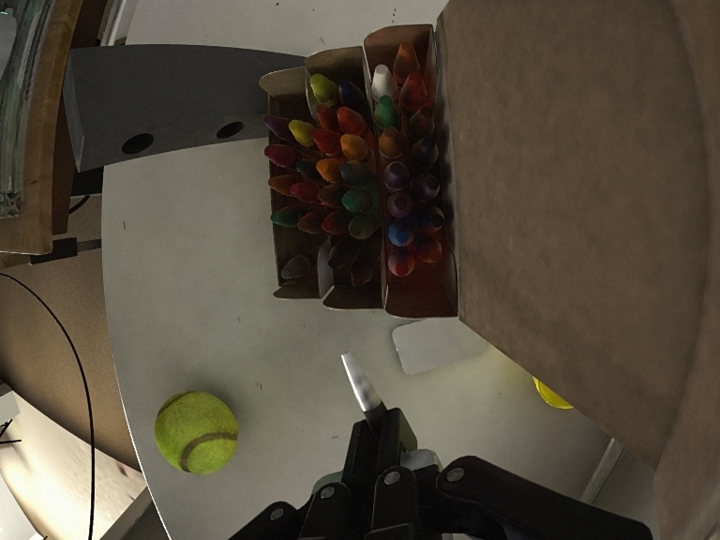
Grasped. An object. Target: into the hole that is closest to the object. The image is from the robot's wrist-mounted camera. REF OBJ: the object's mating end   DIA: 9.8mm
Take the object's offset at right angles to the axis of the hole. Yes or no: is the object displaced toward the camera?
Yes
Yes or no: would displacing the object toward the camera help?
No
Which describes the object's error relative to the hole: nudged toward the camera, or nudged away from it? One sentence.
It's nudged toward the camera.
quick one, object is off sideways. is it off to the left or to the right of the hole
to the right
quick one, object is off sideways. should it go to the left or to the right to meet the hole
to the left
